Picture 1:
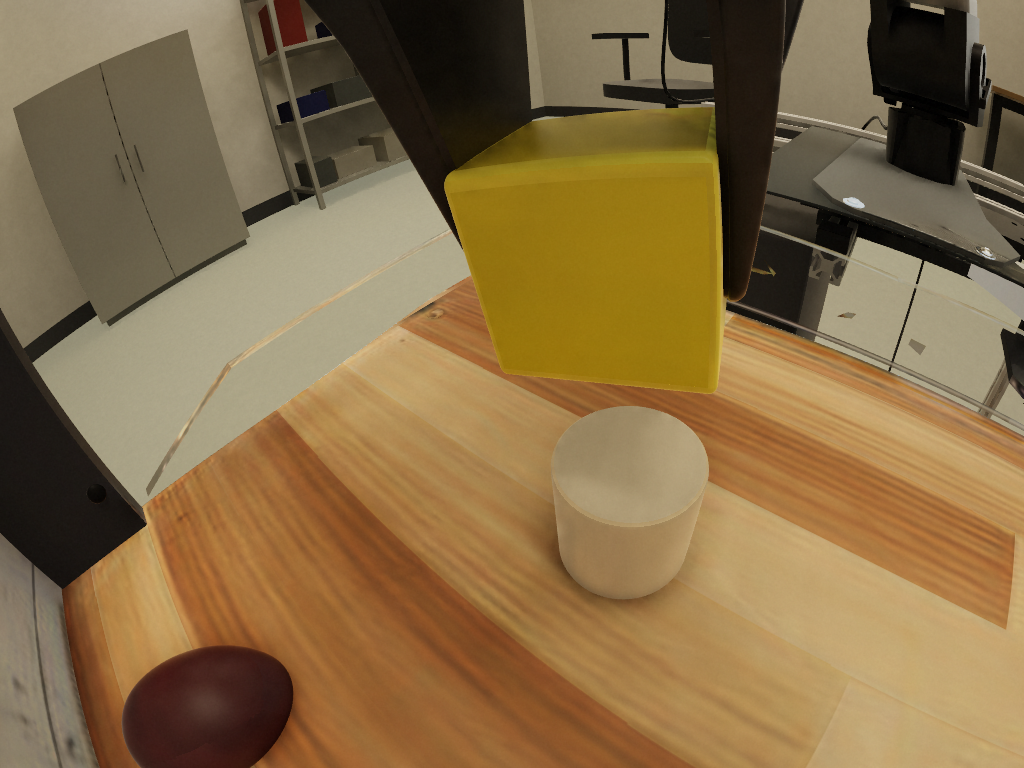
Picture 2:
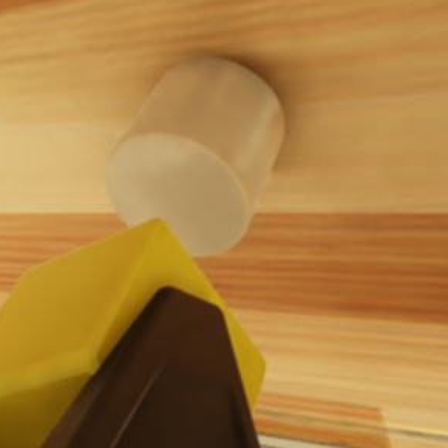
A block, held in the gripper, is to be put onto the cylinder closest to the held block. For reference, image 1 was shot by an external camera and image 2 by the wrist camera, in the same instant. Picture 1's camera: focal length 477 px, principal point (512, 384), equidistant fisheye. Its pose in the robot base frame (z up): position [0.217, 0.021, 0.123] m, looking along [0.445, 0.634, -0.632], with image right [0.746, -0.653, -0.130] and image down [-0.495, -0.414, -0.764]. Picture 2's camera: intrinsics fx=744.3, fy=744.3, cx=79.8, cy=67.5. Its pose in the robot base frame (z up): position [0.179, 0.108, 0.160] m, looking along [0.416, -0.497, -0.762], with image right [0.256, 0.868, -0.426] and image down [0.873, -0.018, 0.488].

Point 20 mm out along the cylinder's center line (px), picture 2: (133, 273)
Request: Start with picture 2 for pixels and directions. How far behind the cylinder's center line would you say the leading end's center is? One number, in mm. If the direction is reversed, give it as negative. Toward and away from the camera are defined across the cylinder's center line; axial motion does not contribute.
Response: 0.0
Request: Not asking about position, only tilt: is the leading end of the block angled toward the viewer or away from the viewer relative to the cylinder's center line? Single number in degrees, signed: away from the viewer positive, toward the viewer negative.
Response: 6
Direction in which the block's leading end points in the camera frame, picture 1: [0.23, 0.74, 0.63]
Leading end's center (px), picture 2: (142, 312)
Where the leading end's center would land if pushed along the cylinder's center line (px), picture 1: (623, 442)
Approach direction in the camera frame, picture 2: [0.43, -0.49, 0.76]
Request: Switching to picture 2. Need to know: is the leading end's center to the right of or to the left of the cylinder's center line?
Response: Right
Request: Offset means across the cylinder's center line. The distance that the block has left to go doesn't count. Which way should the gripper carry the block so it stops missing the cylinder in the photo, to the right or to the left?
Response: It should carry it to the left.
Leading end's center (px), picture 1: (627, 323)
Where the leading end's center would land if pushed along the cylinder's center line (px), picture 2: (192, 209)
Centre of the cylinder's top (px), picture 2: (173, 199)
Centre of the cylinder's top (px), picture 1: (630, 457)
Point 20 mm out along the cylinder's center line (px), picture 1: (635, 369)
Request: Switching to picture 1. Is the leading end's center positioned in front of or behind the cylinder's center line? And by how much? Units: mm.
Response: 3.7 mm behind
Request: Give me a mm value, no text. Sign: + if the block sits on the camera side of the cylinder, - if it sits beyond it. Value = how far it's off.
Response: -3.7
